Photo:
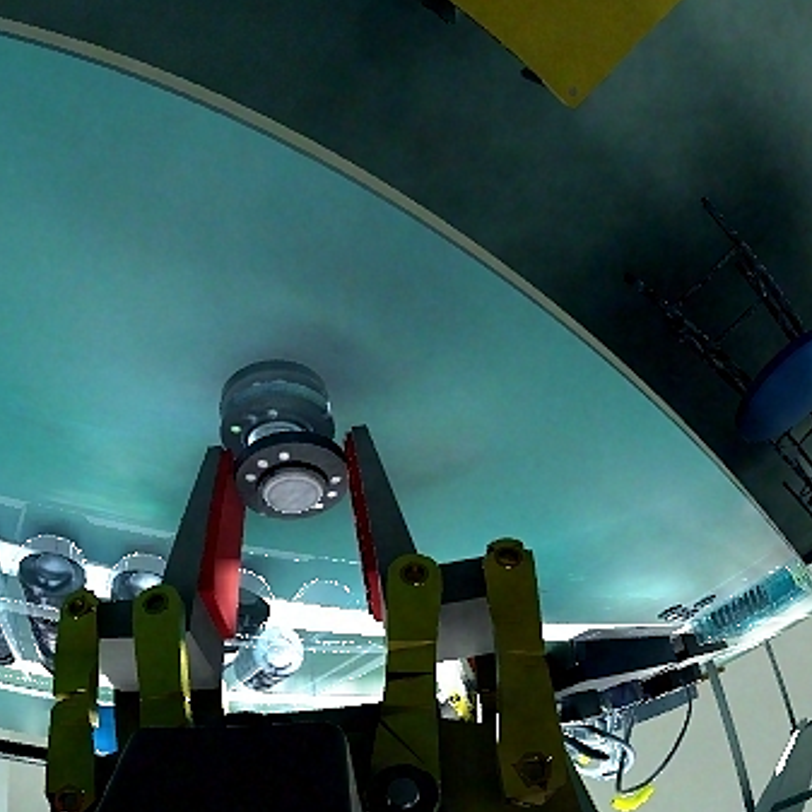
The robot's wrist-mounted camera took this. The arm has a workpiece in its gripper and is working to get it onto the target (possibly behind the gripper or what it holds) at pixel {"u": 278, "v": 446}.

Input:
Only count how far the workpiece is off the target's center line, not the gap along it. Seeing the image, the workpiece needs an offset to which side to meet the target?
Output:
The left
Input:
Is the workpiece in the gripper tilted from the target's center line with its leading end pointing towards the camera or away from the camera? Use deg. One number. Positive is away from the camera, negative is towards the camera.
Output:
5
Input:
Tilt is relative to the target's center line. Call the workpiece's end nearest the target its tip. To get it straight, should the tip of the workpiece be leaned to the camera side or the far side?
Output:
Lean it 5° to the camera side.
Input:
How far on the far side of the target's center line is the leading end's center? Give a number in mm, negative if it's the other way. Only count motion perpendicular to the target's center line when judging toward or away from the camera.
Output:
7.7
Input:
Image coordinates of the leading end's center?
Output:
(291, 471)
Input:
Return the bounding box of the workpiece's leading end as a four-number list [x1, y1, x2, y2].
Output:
[233, 429, 349, 507]
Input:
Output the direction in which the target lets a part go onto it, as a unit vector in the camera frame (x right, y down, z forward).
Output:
[-0.13, -0.77, 0.63]
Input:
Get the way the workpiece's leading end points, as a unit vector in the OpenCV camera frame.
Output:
[-0.13, -0.70, 0.70]
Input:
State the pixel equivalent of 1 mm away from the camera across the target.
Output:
2.1
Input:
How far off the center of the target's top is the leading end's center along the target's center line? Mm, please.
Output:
4.2 mm
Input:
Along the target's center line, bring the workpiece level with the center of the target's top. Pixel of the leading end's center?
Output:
(291, 461)
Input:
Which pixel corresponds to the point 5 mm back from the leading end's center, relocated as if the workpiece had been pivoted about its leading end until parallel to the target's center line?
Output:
(292, 484)
